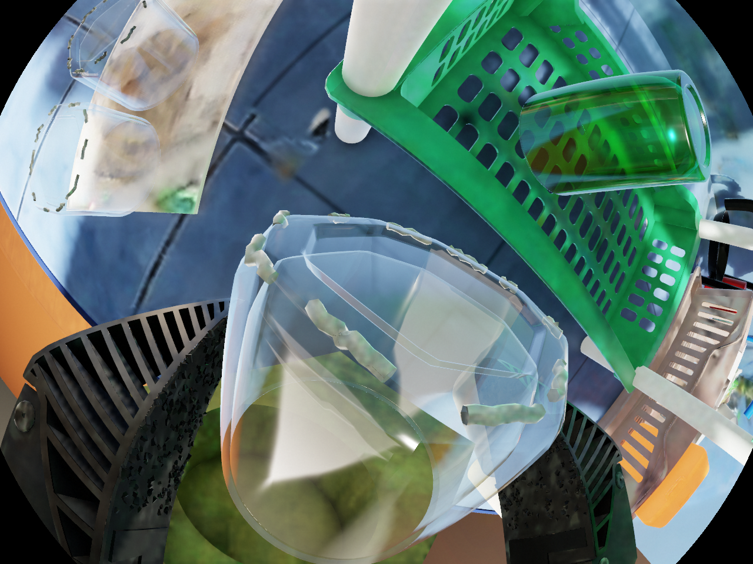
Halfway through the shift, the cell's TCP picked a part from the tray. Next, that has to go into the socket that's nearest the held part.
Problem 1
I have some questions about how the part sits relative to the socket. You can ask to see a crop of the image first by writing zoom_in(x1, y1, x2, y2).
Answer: zoom_in(70, 134, 500, 564)
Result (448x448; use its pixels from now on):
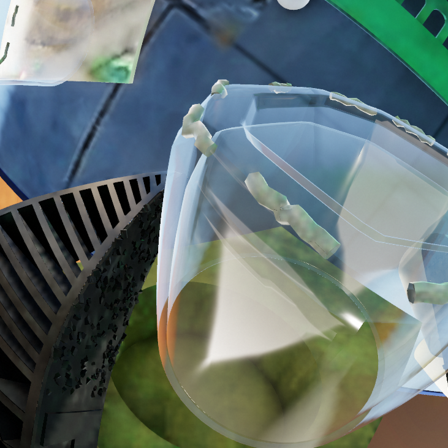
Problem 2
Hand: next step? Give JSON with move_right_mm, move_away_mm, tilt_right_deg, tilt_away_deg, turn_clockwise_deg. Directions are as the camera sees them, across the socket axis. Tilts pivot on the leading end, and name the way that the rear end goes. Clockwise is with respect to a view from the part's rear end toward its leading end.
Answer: {"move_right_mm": -13.8, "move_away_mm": -4.7, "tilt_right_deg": 2, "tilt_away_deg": 16, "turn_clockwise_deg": 0}
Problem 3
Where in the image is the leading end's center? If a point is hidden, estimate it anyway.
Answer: (279, 337)
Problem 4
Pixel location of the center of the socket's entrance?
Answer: (219, 356)
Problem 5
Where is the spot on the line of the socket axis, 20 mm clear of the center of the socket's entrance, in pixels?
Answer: (236, 321)
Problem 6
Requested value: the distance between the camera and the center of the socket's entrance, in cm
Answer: 10.9 cm
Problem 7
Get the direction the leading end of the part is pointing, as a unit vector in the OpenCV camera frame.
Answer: [-0.34, 0.85, 0.41]
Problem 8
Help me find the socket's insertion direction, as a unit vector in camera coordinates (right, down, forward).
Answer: [-0.43, 0.89, 0.15]
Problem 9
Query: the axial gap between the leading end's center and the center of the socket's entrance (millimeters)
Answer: 18 mm
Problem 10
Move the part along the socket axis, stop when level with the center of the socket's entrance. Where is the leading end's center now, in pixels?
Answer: (260, 366)
